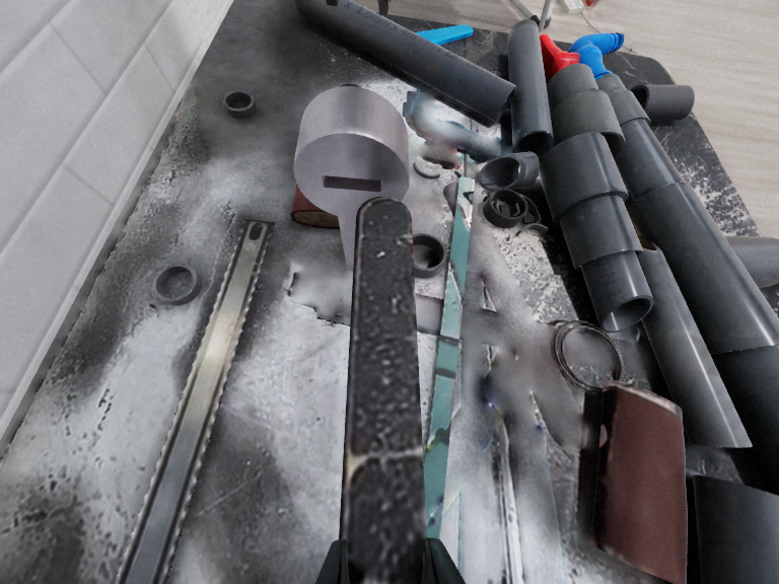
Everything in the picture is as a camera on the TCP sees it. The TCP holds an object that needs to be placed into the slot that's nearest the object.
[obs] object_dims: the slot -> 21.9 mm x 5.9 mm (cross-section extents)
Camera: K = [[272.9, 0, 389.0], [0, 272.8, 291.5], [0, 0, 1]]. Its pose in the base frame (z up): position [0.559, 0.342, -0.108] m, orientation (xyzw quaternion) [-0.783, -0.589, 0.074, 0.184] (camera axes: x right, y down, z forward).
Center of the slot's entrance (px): (352, 184)
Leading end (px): (383, 199)
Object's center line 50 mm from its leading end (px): (383, 328)
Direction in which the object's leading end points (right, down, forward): [-0.01, -0.92, 0.40]
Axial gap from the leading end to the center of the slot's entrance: 3.9 mm
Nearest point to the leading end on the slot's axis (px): (352, 192)
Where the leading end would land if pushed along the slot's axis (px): (384, 191)
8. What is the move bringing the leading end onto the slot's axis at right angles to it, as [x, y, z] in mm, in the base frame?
[-3.5, -11.3, 2.3]
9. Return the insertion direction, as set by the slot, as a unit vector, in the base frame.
[-0.95, 0.30, 0.00]
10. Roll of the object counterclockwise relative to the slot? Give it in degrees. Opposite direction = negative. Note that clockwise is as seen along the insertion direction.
3
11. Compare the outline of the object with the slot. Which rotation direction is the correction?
Clockwise
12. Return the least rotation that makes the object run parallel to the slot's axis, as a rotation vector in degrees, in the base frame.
[0, 2, 0]
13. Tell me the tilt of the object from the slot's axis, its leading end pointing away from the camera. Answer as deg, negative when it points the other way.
2
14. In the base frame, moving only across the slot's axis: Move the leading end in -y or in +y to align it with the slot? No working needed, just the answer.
-y
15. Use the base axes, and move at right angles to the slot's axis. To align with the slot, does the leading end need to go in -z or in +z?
+z
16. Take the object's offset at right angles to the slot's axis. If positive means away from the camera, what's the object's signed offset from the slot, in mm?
+2.3 mm
